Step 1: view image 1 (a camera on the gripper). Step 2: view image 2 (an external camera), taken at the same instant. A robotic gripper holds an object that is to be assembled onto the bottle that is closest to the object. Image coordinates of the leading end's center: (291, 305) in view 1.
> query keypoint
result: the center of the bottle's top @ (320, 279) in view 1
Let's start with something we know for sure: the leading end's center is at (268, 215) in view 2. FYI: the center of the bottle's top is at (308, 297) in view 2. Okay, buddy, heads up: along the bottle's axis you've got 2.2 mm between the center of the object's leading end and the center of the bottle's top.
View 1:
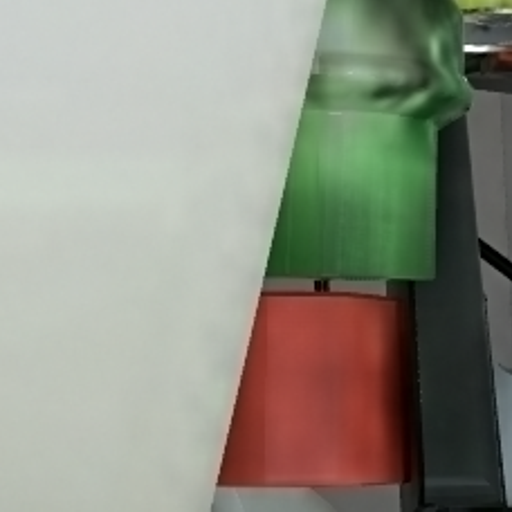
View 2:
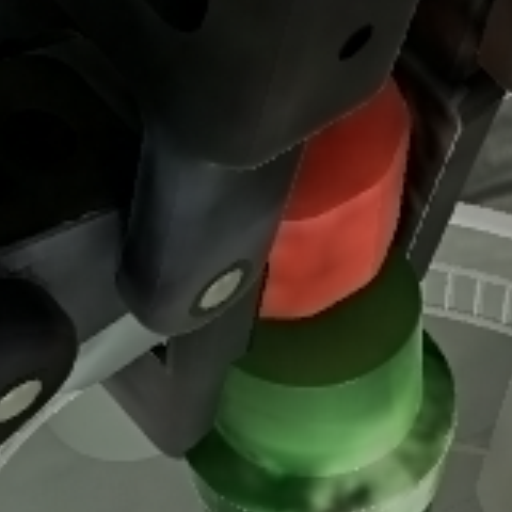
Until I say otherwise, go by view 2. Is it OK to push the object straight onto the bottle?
Not yet. Tilt the object's rear end 3.6° left and 5.3° farther from the camera, pivoting on its leading end. Move the object 3.3 mm right and 8.3 mm closer to the camera. Then push it straight on.
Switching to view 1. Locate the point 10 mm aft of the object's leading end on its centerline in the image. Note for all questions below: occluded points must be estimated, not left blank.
(288, 425)
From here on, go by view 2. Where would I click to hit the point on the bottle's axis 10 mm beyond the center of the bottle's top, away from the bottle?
(305, 222)
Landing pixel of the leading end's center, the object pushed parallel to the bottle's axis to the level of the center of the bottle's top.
(269, 231)
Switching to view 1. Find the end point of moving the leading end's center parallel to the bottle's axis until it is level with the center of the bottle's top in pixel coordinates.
(291, 280)
